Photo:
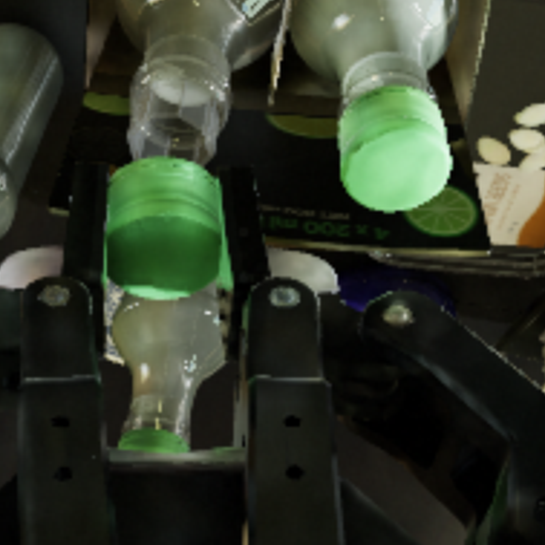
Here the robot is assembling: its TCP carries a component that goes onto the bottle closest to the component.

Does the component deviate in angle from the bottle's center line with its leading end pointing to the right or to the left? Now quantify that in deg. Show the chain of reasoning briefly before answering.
Leading end at x=161, y=200
10 mm back along its center line: x=162, y=233
If it were straight, that would be at x=154, y=233
The difference has a component of 8.0 px to the right
At about 4.99 px/mm, that's 8.0 / 4.99 = 1.6 mm
Its back end leans asin(1.6 / 10) = 9° that way, so its leading end points to the left
Final answer: 9° left

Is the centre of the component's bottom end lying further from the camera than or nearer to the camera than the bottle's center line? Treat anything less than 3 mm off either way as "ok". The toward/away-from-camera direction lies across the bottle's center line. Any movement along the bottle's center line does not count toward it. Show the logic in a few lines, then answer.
Leading end at x=161, y=200, bottle at x=170, y=146
Gap along the axis ≈ 18.8 mm
Pushed straight on, it lands at x=172, y=145
Its miss has a component of 0.6 px nearer to the camera
Scale that way ≈ 3.35 px/mm
Offset = 0.6 / 3.35 = 0.2 mm
Final answer: ok
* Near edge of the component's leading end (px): x=170, y=156
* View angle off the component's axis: 43°
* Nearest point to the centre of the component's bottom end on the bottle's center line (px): x=159, y=201
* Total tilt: 9°
